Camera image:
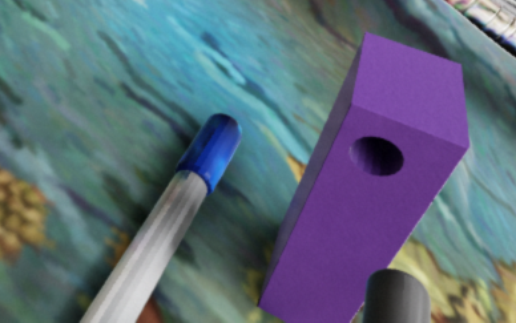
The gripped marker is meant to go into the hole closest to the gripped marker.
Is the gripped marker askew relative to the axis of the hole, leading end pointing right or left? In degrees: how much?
0.0 degrees
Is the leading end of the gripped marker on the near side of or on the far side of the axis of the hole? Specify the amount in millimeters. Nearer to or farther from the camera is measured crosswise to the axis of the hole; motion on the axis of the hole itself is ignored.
4.0 mm to the far side
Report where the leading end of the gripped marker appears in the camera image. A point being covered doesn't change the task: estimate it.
[397, 284]
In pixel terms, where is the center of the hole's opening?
[375, 156]
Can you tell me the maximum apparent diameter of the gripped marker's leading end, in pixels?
64
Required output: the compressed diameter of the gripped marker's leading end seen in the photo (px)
36
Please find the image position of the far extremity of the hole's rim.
[374, 175]
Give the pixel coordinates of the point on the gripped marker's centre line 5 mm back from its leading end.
[396, 306]
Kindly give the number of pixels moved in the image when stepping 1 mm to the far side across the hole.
2.9
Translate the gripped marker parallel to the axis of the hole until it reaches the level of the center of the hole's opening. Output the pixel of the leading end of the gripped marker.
[403, 173]
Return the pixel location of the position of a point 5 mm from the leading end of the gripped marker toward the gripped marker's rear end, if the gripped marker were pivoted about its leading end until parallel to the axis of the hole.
[396, 306]
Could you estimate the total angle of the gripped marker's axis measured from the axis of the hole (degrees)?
1.0
